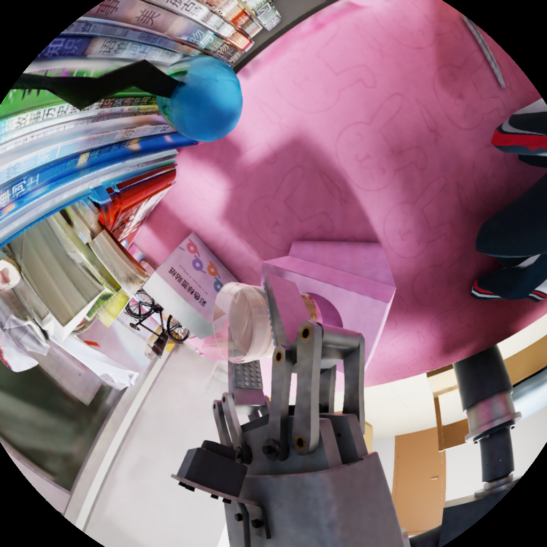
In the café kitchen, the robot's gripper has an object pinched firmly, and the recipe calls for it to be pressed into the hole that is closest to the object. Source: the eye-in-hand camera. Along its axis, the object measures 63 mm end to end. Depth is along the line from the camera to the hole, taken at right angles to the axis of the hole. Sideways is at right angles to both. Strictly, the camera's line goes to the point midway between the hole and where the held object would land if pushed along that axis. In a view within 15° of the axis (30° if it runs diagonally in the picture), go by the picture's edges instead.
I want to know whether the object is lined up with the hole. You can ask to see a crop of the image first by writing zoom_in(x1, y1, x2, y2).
zoom_in(210, 190, 420, 400)
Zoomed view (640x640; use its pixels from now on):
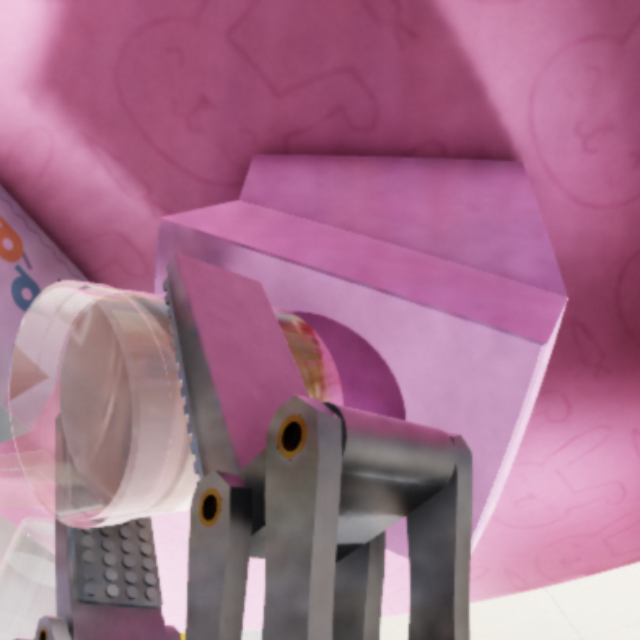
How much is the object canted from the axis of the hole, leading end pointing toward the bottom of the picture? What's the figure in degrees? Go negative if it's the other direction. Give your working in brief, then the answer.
Leading end at [266, 399]
50 mm back along its center line: [111, 402]
If it were straight, that would be at [145, 478]
The difference has a component of 82.4 px toward the top of the picture
At about 4.48 px/mm, that's 82.4 / 4.48 = 18.4 mm
Its back end leans asin(18.4 / 50) = 22° that way, so its leading end points toward the bottom of the picture
Final answer: +22
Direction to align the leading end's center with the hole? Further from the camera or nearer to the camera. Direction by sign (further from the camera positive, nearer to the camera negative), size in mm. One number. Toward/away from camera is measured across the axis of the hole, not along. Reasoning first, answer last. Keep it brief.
Leading end at [266, 399], hole at [310, 402]
Gap along the axis ≈ 11.5 mm
Pushed straight in, it lands at [286, 385]
Its miss has a component of 9.2 px further from the camera
Scale that way ≈ 2.83 px/mm
Offset = 9.2 / 2.83 = 3.3 mm
Final answer: -3.3
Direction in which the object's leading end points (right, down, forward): [0.76, 0.12, 0.63]
